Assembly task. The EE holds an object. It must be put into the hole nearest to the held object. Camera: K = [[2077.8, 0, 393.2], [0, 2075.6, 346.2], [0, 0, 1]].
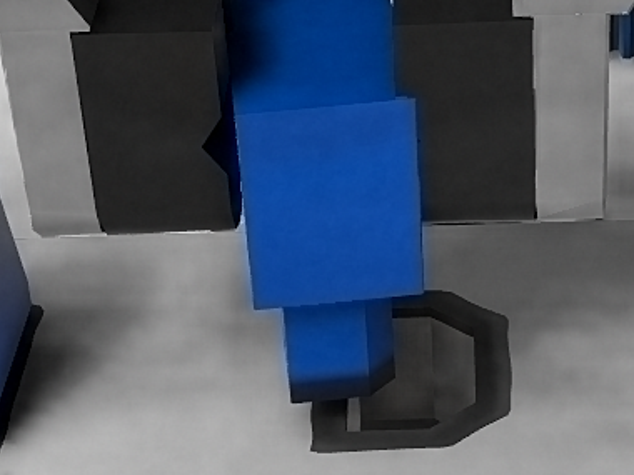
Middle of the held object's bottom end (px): (335, 337)
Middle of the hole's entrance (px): (412, 366)
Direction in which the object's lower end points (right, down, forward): [0.04, 0.82, 0.57]
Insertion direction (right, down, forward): [0.04, 0.86, 0.52]
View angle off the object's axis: 56 deg
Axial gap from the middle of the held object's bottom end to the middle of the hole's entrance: 3.1 mm
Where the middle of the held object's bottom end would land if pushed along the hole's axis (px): (337, 371)
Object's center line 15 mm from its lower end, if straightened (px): (323, 166)

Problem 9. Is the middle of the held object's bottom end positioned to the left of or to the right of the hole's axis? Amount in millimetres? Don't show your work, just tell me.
5.9 mm left

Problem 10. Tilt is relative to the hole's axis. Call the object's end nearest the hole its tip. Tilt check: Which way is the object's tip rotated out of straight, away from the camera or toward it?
The tip is rotated 4° away from the camera.
